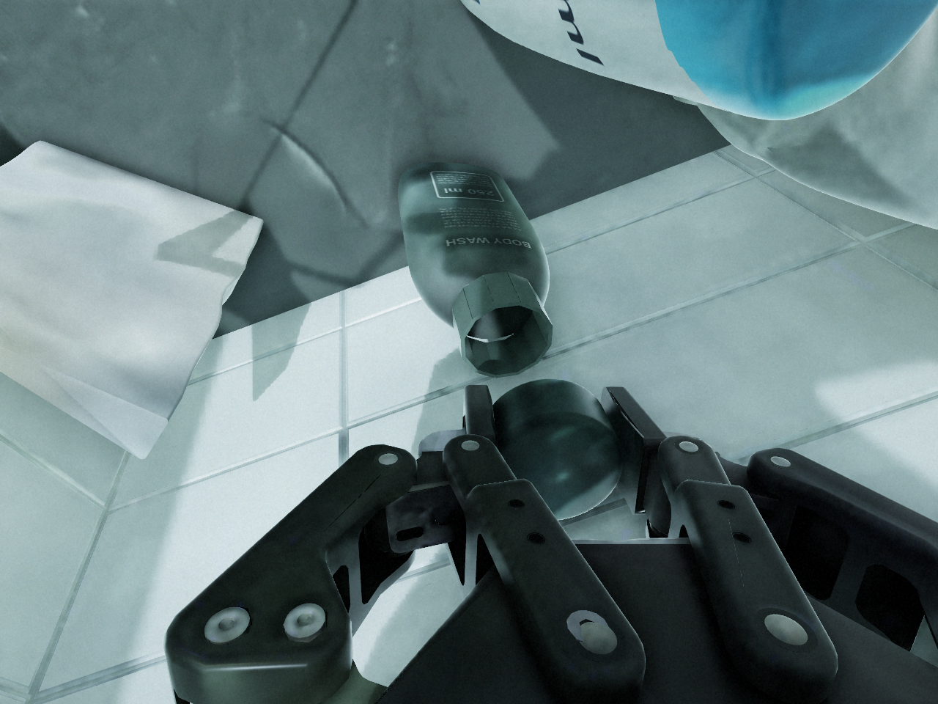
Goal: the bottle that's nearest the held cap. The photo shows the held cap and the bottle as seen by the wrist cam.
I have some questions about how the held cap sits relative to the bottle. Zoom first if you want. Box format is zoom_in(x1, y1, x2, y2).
zoom_in(370, 220, 650, 500)
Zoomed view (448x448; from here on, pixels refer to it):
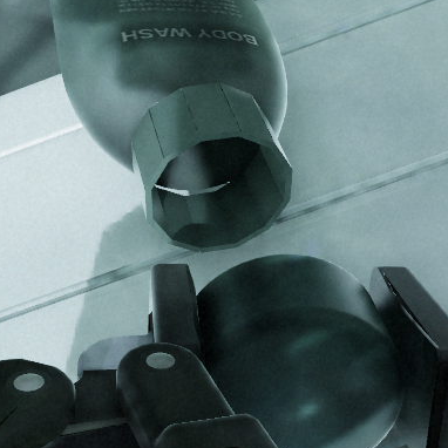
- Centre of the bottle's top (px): (219, 195)
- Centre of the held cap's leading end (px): (278, 330)
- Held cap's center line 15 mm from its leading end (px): (292, 375)
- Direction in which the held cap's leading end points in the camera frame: [-0.04, -0.41, 0.91]
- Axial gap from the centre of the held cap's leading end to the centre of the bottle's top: 32 mm
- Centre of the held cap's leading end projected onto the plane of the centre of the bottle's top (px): (237, 227)
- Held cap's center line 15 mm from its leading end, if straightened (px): (302, 390)

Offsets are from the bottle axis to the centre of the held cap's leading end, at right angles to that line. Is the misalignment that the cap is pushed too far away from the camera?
Yes

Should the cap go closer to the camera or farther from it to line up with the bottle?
Closer

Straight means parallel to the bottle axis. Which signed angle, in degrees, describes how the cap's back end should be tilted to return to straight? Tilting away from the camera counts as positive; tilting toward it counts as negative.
+16.5°

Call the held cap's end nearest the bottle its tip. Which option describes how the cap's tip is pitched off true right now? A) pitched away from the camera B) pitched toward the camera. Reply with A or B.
A

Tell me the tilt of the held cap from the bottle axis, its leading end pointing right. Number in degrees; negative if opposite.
2.5

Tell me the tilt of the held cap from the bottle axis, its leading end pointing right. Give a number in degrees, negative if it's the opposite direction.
2.5

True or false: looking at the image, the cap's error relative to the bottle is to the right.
True

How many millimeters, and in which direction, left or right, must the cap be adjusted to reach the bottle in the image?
1 mm, left
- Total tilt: 16.7 deg
